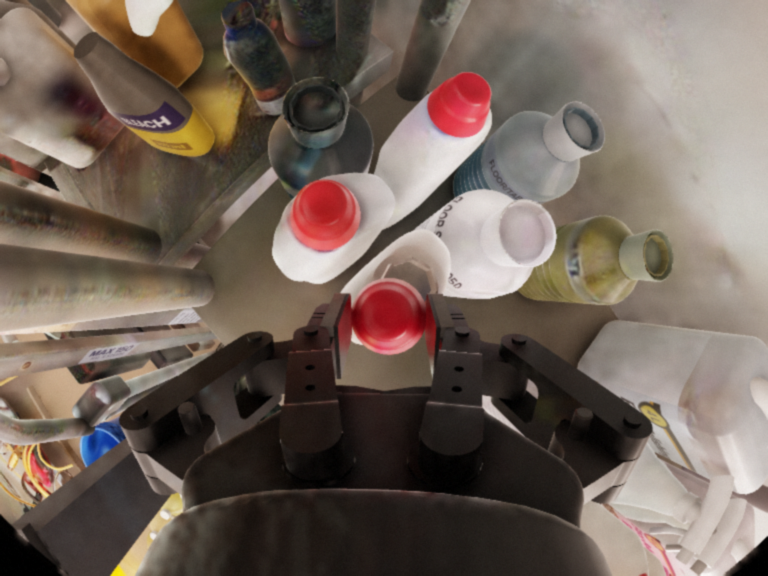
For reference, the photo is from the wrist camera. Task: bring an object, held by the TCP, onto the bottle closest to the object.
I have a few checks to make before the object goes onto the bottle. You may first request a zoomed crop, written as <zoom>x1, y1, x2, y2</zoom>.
<zoom>300, 250, 470, 420</zoom>
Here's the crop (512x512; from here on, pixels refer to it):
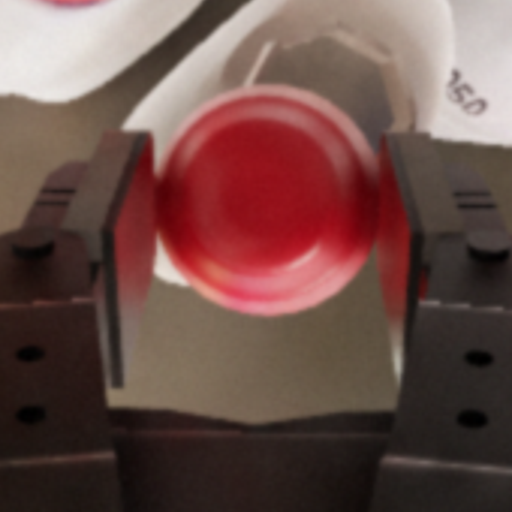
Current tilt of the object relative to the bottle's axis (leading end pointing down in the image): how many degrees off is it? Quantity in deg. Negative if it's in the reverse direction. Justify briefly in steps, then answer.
Leading end at (267, 199)
20 mm back along its center line: (262, 198)
If it were straight, that would be at (286, 211)
The difference has a component of 13.7 px up in the image
At about 7.43 px/mm, that's 13.7 / 7.43 = 1.8 mm
Its back end leans asin(1.8 / 20) = 5° that way, so its leading end points down in the image
Answer: 5
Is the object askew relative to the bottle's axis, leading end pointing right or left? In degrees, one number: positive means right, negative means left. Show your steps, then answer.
Leading end at (267, 199)
20 mm back along its center line: (262, 198)
If it were straight, that would be at (286, 211)
The difference has a component of 23.8 px left
At about 7.4 px/mm, that's 23.8 / 7.4 = 3.2 mm
Its back end leans asin(3.2 / 20) = 9° that way, so its leading end points right
Answer: 9
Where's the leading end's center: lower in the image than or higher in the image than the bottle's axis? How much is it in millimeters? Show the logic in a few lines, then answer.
Leading end at (267, 199), bottle at (332, 112)
Gap along the axis ≈ 3.7 mm
Pushed straight on, it lands at (264, 197)
Its miss has a component of 84.7 px down in the image
Scale that way ≈ 6.42 px/mm
Offset = 84.7 / 6.42 = 13.2 mm
Answer: lower, 13.2 mm
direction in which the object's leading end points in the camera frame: [0.05, 0.09, 1.00]
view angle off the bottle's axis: 11 degrees
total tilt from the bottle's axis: 11 degrees
